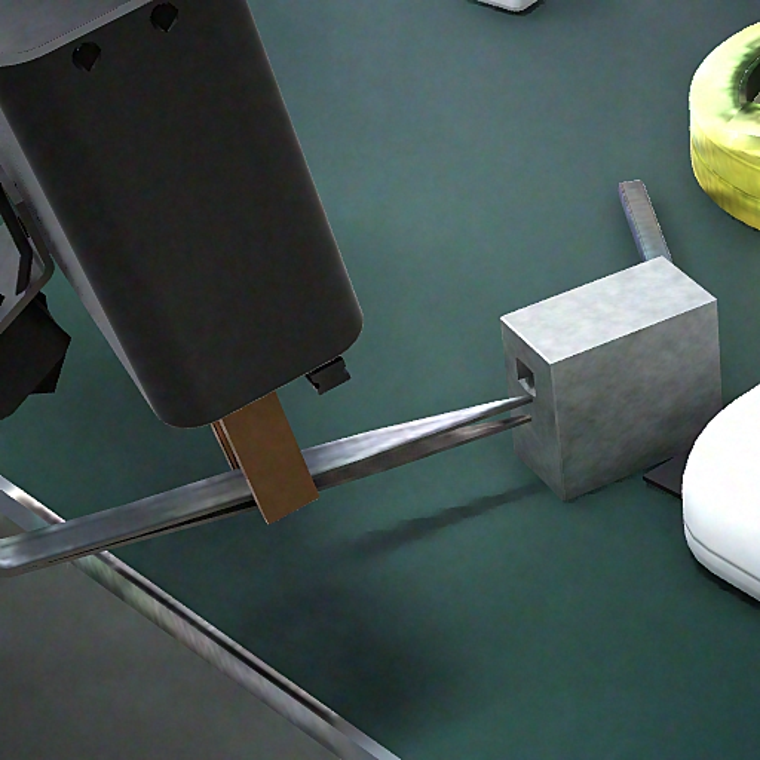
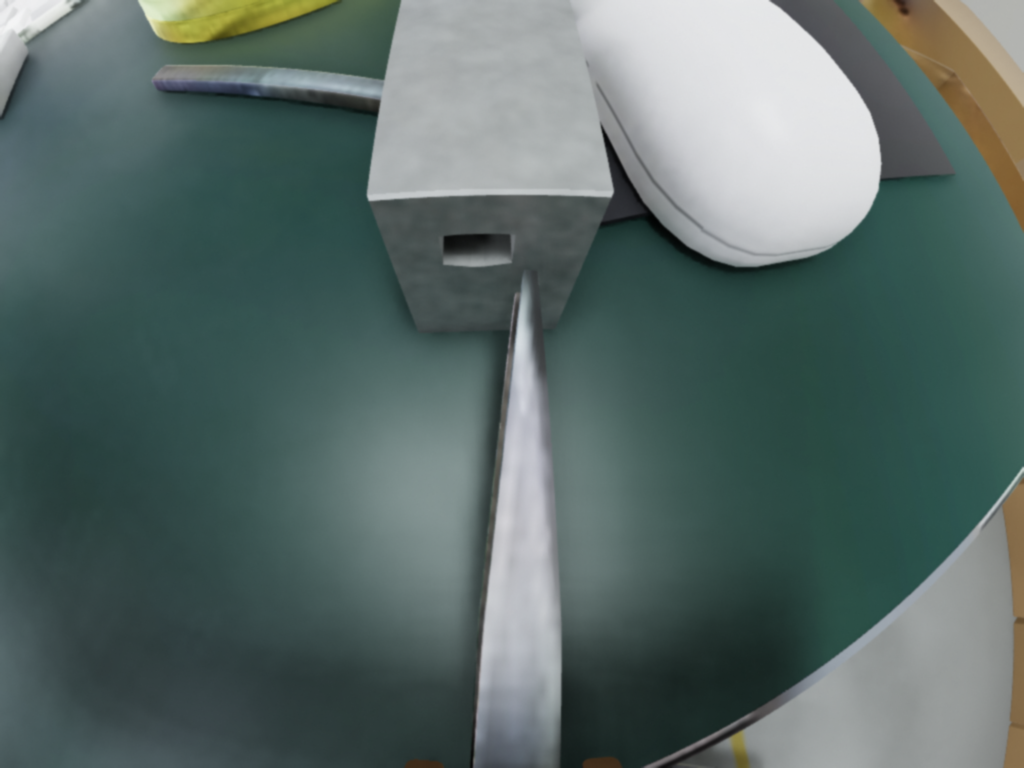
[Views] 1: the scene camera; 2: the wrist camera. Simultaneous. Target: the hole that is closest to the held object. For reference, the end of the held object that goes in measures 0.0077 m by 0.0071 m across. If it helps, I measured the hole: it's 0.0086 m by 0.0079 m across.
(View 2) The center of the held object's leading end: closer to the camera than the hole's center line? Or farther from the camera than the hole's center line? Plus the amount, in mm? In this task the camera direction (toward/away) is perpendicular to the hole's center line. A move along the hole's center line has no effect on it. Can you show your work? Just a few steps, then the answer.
View 2: leading end at (525, 283), hole at (477, 251)
View 1: leading end at (530, 407), hole at (525, 377)
Let g be the gap along the axis, d the offset away from view 2's camera, and s the offset to the right in view 2
s ≈ 5.7 mm
In view 2 it looks 4.2 mm out along the axis: 0.87 g + 0.49 d - 0.03 s = 4.2
In view 1 it looks 7.0 mm across the axis (down is positive): 0.83 d + 0.56 s = 7.0
Solving: g = 2.4 mm, d = 4.6 mm
Answer: farther, 4.6 mm

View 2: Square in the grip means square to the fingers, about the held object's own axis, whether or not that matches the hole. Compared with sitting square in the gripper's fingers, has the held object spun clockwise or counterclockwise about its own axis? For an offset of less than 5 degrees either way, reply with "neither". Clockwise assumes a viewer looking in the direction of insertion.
clockwise

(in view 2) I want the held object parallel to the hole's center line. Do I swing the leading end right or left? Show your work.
Leading end at (525, 283)
50 mm back along its center line: (515, 702)
If it were straight, that would be at (546, 692)
The difference has a component of 31.5 px left
At about 8.76 px/mm, that's 31.5 / 8.76 = 3.6 mm
Its rear end leans asin(3.6 / 50) = 4° that way, so its leading end points right
Answer: left

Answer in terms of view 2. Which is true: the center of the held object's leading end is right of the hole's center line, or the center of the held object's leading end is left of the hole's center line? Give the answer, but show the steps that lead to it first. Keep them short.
Leading end at (525, 283), hole at (477, 251)
Gap along the axis ≈ 2.4 mm
Pushed straight in, it lands at (524, 267)
Its miss has a component of 46.2 px right
Scale that way ≈ 8.18 px/mm
Offset = 46.2 / 8.18 = 5.6 mm
Answer: right

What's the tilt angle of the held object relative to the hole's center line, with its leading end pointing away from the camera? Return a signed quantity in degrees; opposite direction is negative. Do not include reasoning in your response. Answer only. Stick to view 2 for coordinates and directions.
3

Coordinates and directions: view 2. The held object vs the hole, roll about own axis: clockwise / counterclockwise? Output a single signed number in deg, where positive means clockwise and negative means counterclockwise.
6

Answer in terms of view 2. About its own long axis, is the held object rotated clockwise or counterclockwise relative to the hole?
clockwise
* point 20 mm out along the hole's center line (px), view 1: (451, 406)
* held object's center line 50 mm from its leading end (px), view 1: (334, 464)
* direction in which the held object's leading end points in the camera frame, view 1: [0.92, -0.26, 0.28]
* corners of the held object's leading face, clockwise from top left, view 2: (523, 269), (538, 271), (526, 296), (513, 295)
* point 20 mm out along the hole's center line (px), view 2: (482, 420)
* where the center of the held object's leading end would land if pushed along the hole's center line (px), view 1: (539, 404)
